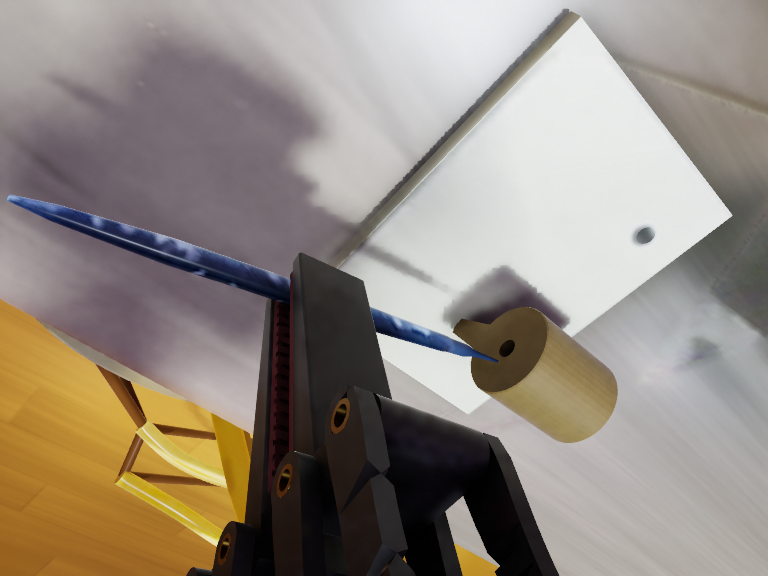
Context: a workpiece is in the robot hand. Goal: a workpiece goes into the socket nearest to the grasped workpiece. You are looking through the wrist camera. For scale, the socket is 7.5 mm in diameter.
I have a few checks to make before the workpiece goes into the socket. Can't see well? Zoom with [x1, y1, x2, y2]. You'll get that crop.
[440, 300, 550, 410]
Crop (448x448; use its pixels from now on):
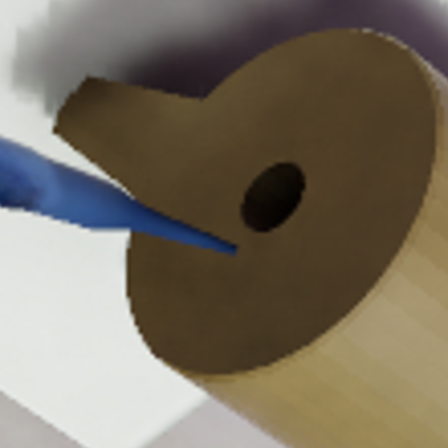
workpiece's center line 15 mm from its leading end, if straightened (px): x=125, y=171
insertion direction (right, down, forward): [0.73, 0.53, 0.43]
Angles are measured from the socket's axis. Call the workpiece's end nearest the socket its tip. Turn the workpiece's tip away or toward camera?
toward
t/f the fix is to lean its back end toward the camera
false
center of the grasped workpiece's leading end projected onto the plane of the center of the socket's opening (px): x=250, y=261
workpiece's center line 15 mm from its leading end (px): x=116, y=210
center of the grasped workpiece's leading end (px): x=234, y=249
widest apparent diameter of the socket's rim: 79 px
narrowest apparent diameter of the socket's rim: 51 px
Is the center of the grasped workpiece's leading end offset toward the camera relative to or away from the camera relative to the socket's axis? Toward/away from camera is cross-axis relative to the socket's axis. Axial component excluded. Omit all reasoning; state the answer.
toward
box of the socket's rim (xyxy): [241, 161, 304, 232]
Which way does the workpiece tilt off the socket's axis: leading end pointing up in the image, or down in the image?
up
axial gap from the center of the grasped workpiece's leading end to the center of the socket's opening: 2.3 mm
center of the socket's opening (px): x=272, y=197
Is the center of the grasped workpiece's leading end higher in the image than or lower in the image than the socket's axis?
lower
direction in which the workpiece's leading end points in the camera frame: [0.80, 0.30, 0.52]
